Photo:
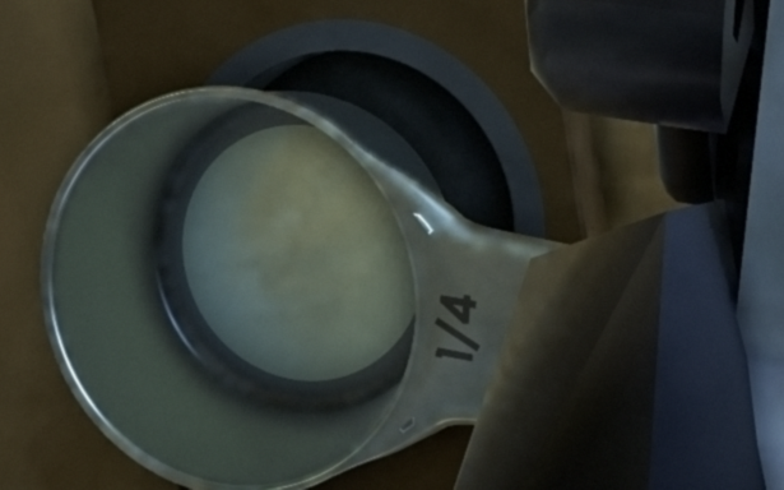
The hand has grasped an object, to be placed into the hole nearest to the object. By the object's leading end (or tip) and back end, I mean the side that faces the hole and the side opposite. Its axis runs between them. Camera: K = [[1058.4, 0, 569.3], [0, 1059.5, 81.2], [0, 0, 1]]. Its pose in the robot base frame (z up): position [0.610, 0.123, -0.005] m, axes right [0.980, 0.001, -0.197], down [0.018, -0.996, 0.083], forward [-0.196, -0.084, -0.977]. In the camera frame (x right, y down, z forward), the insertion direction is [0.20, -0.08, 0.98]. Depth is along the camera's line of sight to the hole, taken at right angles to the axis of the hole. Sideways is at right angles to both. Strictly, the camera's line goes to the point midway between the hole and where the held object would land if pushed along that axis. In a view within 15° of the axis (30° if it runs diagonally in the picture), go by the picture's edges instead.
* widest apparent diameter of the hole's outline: 349 px
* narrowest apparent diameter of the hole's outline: 320 px
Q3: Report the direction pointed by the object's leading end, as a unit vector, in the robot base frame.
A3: [-0.01, 0.00, -1.00]
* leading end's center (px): (303, 252)
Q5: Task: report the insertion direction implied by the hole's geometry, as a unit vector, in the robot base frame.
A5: [0.00, 0.00, -1.00]
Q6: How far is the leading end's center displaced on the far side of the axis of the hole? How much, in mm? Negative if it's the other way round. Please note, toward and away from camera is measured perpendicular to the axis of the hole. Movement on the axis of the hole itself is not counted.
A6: 9
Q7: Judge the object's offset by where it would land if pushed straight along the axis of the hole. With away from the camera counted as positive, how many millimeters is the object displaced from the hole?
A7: 9 mm
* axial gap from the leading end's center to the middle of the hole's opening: 0 mm
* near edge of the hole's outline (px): (492, 145)
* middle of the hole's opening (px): (345, 224)
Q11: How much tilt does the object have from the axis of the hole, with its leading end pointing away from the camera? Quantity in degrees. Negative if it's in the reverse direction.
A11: 0.5
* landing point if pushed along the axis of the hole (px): (303, 252)
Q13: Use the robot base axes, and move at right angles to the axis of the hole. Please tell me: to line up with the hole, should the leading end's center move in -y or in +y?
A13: +y
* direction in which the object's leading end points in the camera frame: [0.19, -0.08, 0.98]
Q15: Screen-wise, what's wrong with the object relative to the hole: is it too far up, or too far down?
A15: It's too far down on the screen.
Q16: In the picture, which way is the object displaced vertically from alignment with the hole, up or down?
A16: Down
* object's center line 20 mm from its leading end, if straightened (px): (242, 285)
